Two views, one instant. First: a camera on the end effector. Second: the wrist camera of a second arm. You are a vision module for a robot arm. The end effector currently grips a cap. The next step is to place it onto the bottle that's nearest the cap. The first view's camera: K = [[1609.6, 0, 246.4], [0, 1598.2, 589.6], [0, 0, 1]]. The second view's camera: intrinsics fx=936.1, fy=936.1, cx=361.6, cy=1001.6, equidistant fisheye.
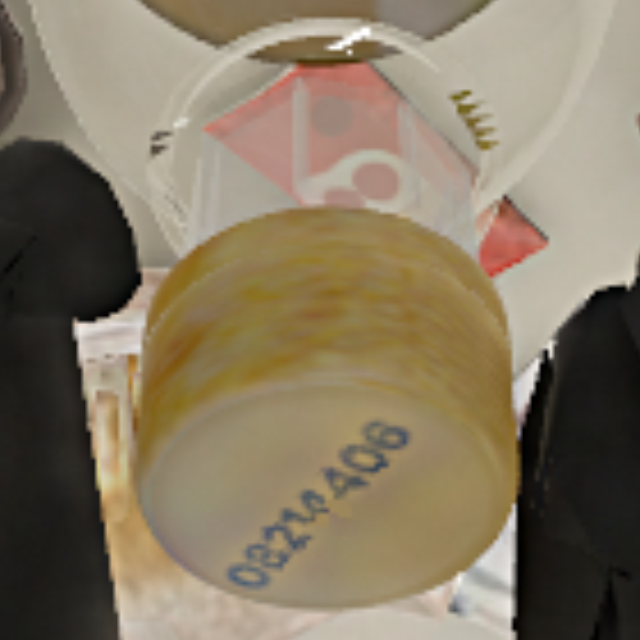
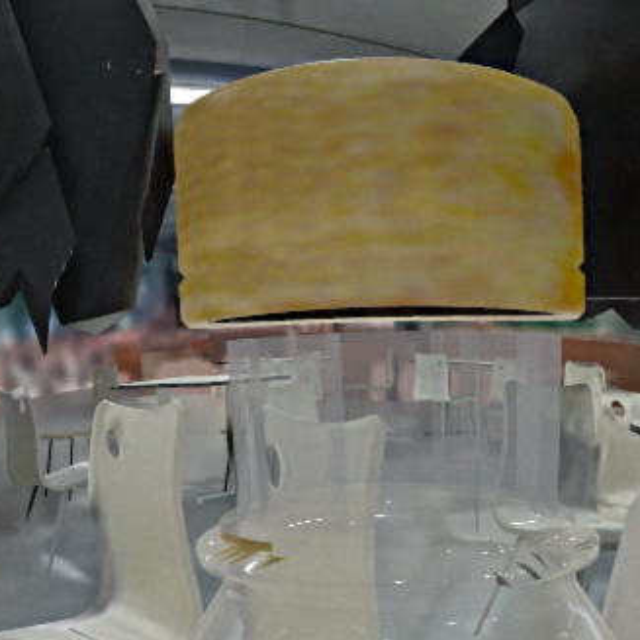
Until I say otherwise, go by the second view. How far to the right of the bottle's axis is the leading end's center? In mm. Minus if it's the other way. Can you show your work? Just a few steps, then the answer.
Leading end at (383, 315), bottle at (391, 329)
Gap along the axis ≈ 1.2 mm
Pushed straight on, it lands at (383, 329)
Its miss has a component of 8.1 px to the left
Scale that way ≈ 13.99 px/mm
Offset = 8.1 / 13.99 = 0.6 mm
Answer: -0.6
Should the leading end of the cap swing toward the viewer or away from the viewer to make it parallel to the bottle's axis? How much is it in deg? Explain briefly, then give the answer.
If it were straight, the cap would be seen about 91° from end-on
It's seen about 92° from end-on
Its tail end leans 92 - 91 = 1° away from the viewer, so its leading end points toward the viewer
Answer: away, 1°
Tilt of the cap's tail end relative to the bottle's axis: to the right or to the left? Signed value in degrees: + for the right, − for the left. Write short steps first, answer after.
Leading end at (383, 315)
10 mm back along its center line: (378, 191)
If it were straight, that would be at (379, 190)
The difference has a component of 1.4 px to the left
At about 14.08 px/mm, that's 1.4 / 14.08 = 0.1 mm
Its tail end leans asin(0.1 / 10) = 1° that way, so its leading end points to the right
Answer: -1
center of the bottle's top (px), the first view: (328, 303)
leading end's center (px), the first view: (325, 344)
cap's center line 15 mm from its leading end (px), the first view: (325, 486)
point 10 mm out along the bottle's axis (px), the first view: (328, 392)
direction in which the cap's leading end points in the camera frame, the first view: [0.03, -0.80, 0.60]
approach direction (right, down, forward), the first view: [0.03, -0.78, 0.62]
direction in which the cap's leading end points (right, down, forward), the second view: [0.04, 0.77, 0.64]
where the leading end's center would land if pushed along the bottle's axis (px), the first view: (325, 334)
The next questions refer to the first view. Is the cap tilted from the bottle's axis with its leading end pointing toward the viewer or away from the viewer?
toward
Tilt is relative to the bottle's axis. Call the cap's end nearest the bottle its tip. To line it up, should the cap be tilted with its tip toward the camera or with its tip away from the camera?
Tilt it 2° with its tip away from the camera.
